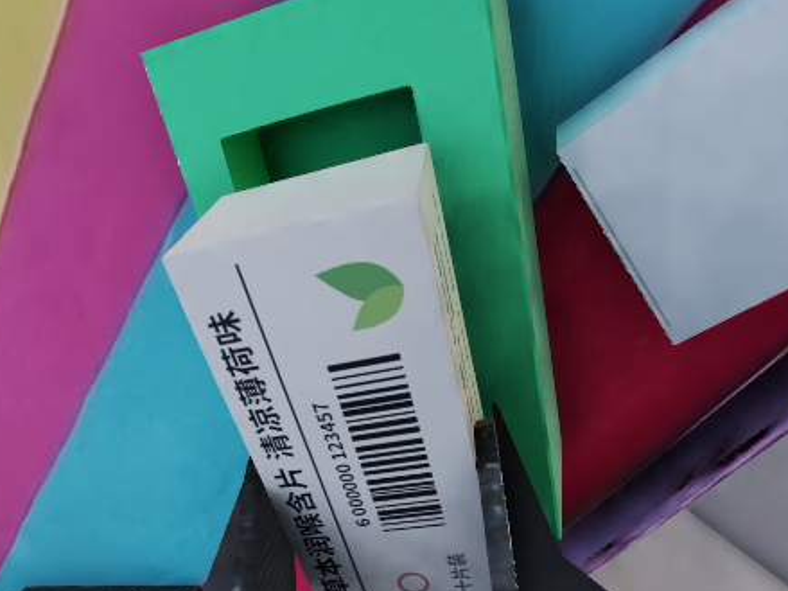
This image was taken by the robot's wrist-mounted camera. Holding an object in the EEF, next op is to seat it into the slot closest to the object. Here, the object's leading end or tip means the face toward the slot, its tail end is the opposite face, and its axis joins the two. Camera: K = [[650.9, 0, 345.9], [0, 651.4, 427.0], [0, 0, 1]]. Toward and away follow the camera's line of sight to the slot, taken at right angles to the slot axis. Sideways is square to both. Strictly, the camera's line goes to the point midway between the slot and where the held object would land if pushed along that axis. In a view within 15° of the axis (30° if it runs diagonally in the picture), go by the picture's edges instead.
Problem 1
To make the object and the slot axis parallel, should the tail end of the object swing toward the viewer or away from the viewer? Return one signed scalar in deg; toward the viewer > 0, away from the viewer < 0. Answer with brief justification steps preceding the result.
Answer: Leading end at [379, 373]
20 mm back along its center line: [366, 440]
If it were straight, that would be at [350, 428]
The difference has a component of 2.8 px away from the viewer
At about 5.31 px/mm, that's 2.8 / 5.31 = 0.5 mm
Its tail end leans asin(0.5 / 20) = 1° that way, so its leading end points toward the viewer
Answer: 1
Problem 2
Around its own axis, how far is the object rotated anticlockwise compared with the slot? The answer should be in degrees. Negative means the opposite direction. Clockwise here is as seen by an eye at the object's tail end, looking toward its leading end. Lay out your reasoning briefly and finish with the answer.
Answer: Across its leading end, its midline runs from [294, 388] to [472, 358]
Matched to the slot, that would run from [294, 388] to [472, 358]
So it's rolled about 0°
Answer: 0
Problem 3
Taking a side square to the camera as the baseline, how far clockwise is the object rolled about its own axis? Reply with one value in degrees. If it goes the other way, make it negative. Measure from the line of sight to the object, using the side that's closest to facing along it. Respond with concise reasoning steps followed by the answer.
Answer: Across its leading end, its midline runs from [294, 388] to [472, 358]
Square to the camera, that would run from [289, 356] to [470, 391]
So it's rolled about 24° anticlockwise
Answer: -24
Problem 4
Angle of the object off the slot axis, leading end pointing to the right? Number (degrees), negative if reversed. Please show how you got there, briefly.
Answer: Leading end at [379, 373]
20 mm back along its center line: [366, 440]
If it were straight, that would be at [350, 428]
The difference has a component of 20.0 px to the right
At about 6.41 px/mm, that's 20.0 / 6.41 = 3.1 mm
Its tail end leans asin(3.1 / 20) = 9° that way, so its leading end points to the left
Answer: -9
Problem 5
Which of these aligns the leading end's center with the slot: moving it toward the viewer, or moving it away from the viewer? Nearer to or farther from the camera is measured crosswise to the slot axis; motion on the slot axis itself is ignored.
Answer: Toward
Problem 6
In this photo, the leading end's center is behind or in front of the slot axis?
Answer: Behind
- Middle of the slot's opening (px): [363, 327]
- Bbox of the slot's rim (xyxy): [217, 82, 487, 496]
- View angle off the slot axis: 26 degrees
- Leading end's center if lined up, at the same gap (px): [354, 340]
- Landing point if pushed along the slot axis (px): [387, 359]
